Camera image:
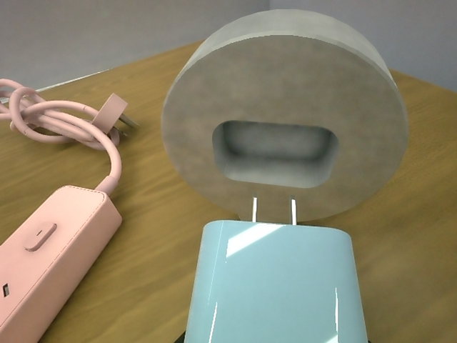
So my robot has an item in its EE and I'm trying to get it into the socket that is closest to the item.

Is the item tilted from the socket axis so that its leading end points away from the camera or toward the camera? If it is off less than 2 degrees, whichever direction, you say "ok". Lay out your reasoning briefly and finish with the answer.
If it were straight, the item would be seen about 51° from end-on
It's seen about 61° from end-on
Its tail end leans 61 - 51 = 10° away from the camera, so its leading end points toward the camera
So: toward

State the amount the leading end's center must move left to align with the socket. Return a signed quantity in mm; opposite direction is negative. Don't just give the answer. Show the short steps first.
Leading end at (273,196), socket at (271,157)
Gap along the axis ≈ 19.6 mm
Pushed straight in, it lands at (277,158)
Its miss has a component of 5.8 px right
Scale that way ≈ 2.53 px/mm
Offset = 5.8 / 2.53 = 2.3 mm
So: 2.3

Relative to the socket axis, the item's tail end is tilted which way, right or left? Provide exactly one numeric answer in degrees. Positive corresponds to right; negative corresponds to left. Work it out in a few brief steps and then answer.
Leading end at (273,196)
30 mm back along its center line: (272,288)
If it were straight, that would be at (264,282)
The difference has a component of 9.0 px right
At about 3.69 px/mm, that's 9.0 / 3.69 = 2.4 mm
Its tail end leans asin(2.4 / 30) = 5° that way, so its leading end points left
So: 5

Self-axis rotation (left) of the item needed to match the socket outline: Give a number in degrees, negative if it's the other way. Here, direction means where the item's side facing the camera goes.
1

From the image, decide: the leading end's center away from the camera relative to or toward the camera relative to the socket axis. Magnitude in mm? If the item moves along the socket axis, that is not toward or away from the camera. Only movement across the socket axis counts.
away, 0.2 mm
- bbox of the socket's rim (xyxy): [212, 120, 339, 187]
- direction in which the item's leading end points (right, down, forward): [0.11, -0.82, 0.56]
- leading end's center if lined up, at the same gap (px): (266,194)
